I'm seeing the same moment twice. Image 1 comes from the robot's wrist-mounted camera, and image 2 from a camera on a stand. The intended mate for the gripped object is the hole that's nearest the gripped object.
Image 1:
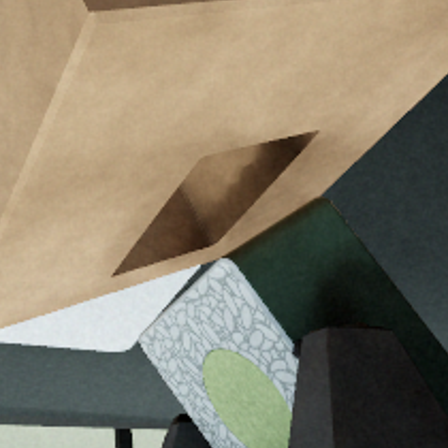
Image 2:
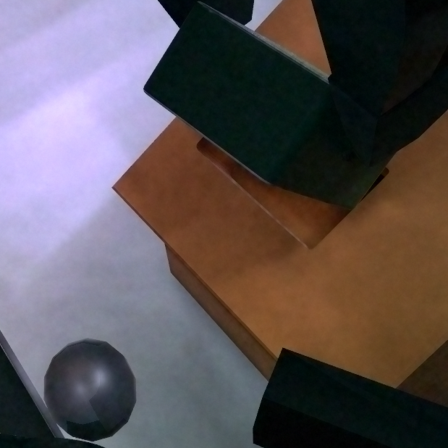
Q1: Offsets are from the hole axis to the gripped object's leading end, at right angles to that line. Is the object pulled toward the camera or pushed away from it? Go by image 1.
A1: pulled
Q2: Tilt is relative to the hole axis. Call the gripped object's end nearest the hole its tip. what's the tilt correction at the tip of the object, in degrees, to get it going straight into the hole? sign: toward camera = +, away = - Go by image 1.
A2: -9°
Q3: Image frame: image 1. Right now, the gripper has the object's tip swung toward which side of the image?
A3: Left
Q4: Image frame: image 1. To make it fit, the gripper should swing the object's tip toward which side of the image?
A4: Right
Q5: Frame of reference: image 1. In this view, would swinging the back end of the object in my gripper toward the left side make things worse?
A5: No
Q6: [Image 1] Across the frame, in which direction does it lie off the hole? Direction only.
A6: left
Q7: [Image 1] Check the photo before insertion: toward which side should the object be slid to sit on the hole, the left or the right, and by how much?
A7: The right, 2.7 mm
